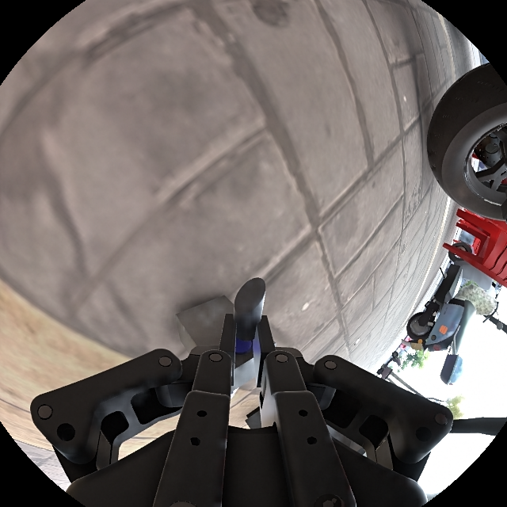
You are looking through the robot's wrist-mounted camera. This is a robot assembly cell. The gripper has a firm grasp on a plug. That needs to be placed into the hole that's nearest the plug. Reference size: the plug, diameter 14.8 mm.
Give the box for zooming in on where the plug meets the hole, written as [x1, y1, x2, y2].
[180, 260, 310, 390]
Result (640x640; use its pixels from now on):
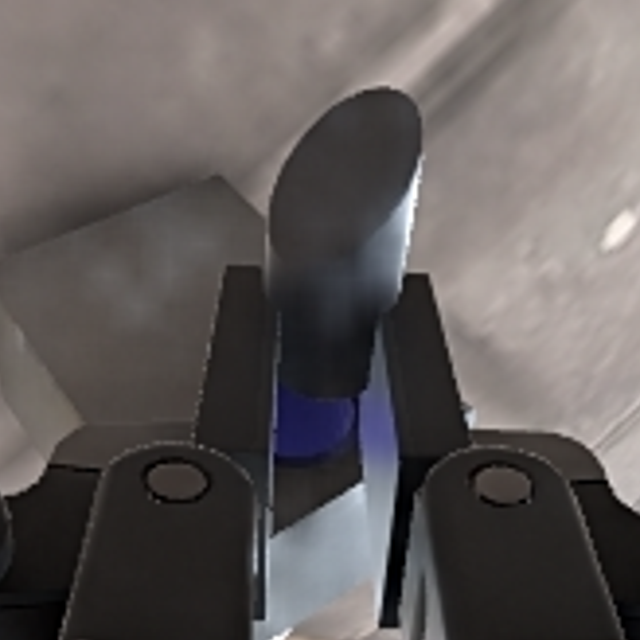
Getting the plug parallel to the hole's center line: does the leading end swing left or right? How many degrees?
0 degrees
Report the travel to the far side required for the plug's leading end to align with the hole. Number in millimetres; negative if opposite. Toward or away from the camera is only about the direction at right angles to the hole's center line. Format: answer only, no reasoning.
1.8
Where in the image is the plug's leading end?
[323, 362]
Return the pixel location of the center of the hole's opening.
[293, 408]
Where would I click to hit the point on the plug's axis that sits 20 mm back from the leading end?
[335, 241]
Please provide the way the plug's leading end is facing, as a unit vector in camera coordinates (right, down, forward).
[-0.09, 0.88, 0.47]
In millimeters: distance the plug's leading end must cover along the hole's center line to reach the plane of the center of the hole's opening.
12.1 mm
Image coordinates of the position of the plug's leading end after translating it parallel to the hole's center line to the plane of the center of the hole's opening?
[316, 421]
